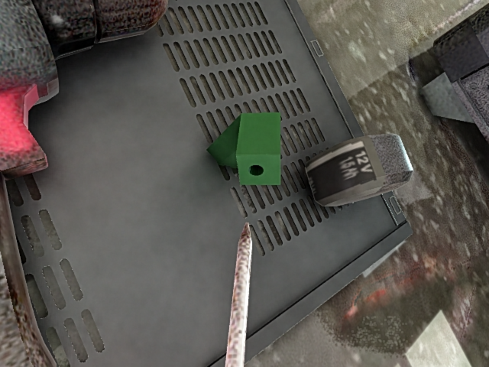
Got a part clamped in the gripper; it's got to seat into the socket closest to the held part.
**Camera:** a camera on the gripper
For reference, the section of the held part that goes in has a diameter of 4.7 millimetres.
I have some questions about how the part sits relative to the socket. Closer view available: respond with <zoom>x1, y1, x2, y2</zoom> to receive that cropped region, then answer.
<zoom>170, 140, 360, 330</zoom>
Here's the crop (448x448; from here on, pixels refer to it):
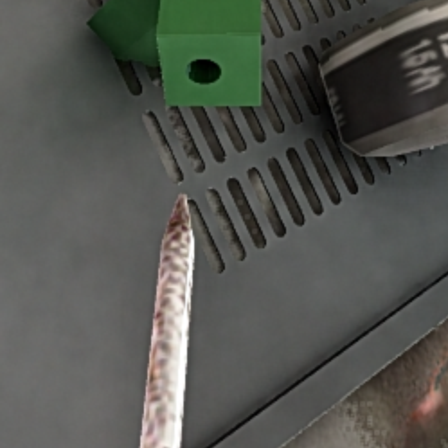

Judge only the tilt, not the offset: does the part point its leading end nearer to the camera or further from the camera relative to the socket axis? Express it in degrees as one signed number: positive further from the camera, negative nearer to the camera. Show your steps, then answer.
If it were straight, the part would be seen about 56° from end-on
It's seen about 49° from end-on
Its tail end leans 56 - 49 = 7° nearer to the camera, so its leading end points further from the camera
Answer: 7

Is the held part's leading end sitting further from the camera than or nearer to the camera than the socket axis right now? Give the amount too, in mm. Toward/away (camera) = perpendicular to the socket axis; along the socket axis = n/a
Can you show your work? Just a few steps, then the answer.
Leading end at [182, 196], socket at [203, 71]
Gap along the axis ≈ 26.7 mm
Pushed straight in, it lands at [192, 72]
Its miss has a component of 1.7 px further from the camera
Scale that way ≈ 3.85 px/mm
Offset = 1.7 / 3.85 = 0.4 mm
Answer: Further, 0.4 mm
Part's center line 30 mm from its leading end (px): [166, 373]
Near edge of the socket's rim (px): [204, 59]
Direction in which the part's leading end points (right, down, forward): [0.08, -0.67, 0.74]
